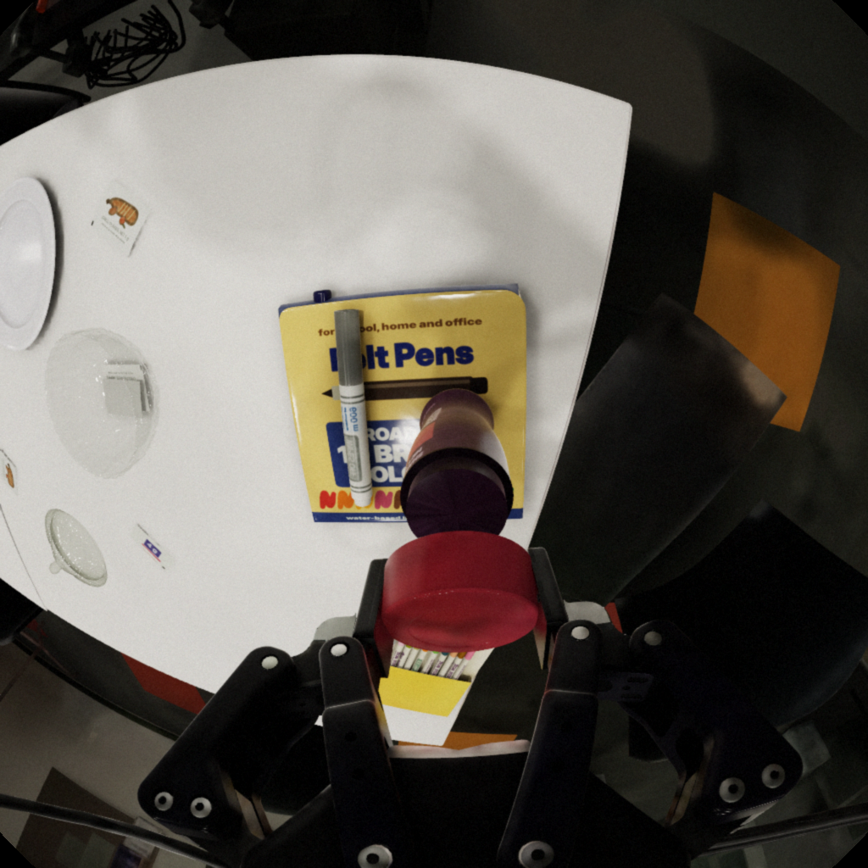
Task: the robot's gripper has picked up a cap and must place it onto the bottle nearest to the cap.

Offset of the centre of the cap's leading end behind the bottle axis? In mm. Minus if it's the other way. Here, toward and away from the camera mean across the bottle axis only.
0

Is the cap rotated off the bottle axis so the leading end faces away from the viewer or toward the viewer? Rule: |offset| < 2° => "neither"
Toward

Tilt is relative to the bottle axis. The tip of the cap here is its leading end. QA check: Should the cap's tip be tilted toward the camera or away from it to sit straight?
The tip should be tilted 18° away from the camera.

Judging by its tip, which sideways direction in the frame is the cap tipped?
Left

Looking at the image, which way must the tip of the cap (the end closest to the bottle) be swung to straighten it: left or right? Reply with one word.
right
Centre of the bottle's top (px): [456, 514]
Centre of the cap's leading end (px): [458, 573]
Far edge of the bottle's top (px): [456, 554]
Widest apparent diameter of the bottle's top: 102 px
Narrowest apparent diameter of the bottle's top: 85 px
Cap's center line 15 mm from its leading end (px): [460, 613]
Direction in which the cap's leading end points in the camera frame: [0.00, -0.64, 0.77]
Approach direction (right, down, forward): [0.05, -0.37, 0.93]
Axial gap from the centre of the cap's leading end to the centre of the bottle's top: 37 mm
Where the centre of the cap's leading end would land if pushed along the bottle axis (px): [458, 514]
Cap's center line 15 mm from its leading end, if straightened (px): [458, 605]
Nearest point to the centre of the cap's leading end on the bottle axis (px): [456, 573]
